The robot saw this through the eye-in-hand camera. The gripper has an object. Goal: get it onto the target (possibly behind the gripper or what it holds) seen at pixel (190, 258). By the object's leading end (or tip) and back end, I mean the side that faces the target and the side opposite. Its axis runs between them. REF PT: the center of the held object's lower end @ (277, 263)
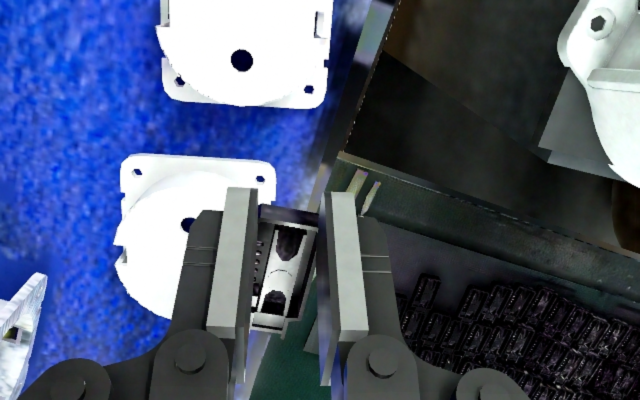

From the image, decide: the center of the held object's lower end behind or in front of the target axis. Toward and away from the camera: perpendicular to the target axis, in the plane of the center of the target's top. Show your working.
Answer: Leading end at (277, 263), target at (190, 258)
Gap along the axis ≈ 7.6 mm
Pushed straight on, it lands at (277, 250)
Its miss has a component of 23.0 px toward the viewer
Scale that way ≈ 3.28 px/mm
Offset = 23.0 / 3.28 = 7.0 mm
So: in front

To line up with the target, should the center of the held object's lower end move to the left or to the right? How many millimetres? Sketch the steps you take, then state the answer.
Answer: Leading end at (277, 263), target at (190, 258)
Gap along the axis ≈ 7.6 mm
Pushed straight on, it lands at (277, 250)
Its miss has a component of 84.2 px to the right
Scale that way ≈ 3.68 px/mm
Offset = 84.2 / 3.68 = 22.9 mm
So: left, 22.9 mm

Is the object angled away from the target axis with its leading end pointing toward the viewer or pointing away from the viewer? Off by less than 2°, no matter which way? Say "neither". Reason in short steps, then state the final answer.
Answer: If it were straight, the object would be seen about 27° from end-on
It's seen about 33° from end-on
Its back end leans 33 - 27 = 6° away from the viewer, so its leading end points toward the viewer
So: toward
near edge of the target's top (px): (201, 188)
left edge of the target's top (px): (112, 245)
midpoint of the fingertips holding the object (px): (287, 238)
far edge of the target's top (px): (179, 323)
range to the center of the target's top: 16.0 cm
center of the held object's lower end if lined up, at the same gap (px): (185, 272)
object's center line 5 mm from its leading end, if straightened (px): (276, 272)
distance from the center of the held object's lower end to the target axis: 23.9 mm
